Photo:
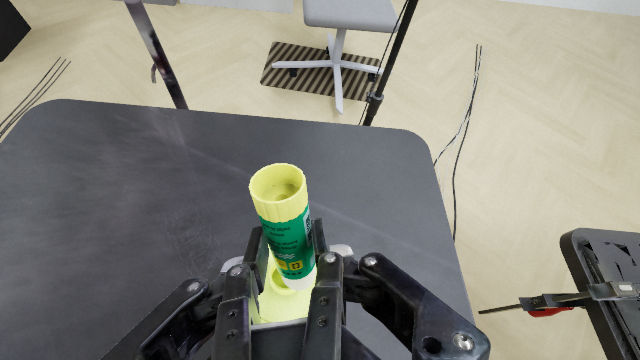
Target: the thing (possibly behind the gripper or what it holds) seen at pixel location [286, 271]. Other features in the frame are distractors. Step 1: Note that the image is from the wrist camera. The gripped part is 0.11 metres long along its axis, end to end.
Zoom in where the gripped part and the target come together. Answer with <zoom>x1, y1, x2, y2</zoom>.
<zoom>210, 190, 360, 340</zoom>
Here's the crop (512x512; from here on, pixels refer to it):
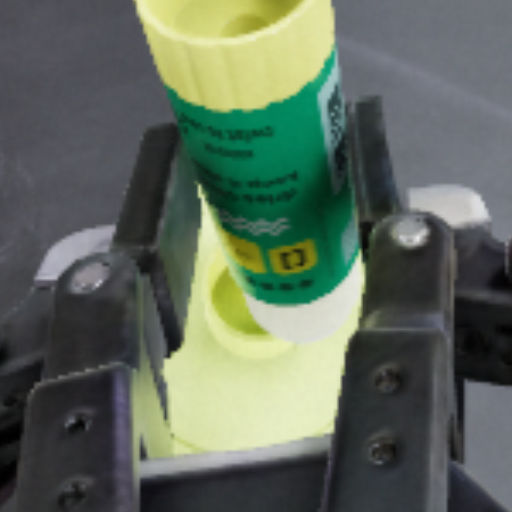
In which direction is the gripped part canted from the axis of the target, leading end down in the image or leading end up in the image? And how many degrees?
Down, 13°
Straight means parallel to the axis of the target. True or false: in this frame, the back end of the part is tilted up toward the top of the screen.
True
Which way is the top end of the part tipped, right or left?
It's tipped left.
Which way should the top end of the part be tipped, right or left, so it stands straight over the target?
It should be tipped right.
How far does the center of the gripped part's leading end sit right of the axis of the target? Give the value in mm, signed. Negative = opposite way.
10.4
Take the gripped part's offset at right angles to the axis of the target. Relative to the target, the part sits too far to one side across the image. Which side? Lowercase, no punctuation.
right
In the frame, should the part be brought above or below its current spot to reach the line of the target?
Above
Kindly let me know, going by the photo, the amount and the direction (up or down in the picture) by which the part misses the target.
Down, 7.3 mm
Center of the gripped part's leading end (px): (305, 293)
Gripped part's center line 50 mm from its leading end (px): (278, 179)
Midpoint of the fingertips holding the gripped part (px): (271, 154)
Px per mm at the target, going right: 3.9
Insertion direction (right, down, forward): [-0.12, 0.52, 0.85]
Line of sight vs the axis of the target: 13°
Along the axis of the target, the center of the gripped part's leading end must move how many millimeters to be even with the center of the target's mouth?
Hard to tell when looking along the axis: about 6 to 33 mm. A side view would settle it.
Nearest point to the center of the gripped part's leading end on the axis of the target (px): (263, 260)
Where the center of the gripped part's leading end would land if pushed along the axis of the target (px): (300, 310)
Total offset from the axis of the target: 12.7 mm
